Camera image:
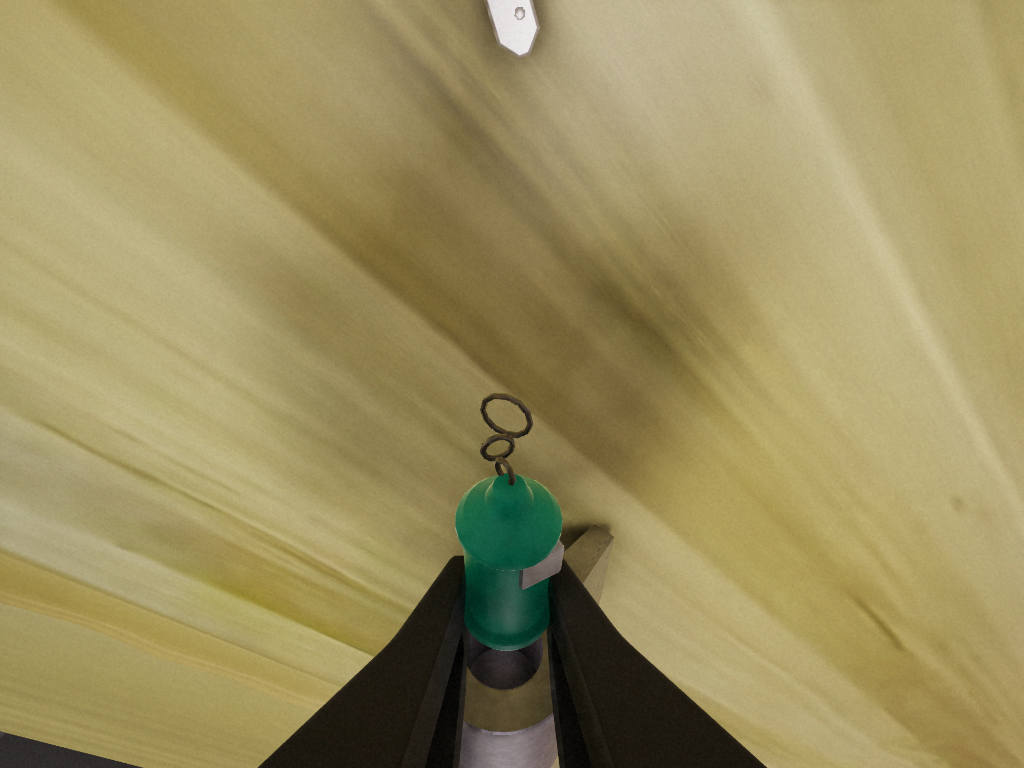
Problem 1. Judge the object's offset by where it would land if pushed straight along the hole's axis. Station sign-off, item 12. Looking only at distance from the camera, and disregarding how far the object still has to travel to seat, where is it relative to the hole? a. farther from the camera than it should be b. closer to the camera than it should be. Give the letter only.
b
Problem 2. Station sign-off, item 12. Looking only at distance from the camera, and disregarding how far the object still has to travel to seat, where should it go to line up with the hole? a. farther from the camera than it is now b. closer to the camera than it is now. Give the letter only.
a
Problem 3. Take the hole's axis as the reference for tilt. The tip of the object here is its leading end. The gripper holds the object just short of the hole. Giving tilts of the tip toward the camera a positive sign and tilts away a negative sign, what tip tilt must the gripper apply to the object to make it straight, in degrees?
+6°
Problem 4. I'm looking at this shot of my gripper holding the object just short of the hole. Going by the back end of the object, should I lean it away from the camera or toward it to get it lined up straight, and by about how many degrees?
Away from the camera, 6°
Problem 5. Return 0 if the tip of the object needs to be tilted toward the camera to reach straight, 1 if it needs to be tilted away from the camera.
0
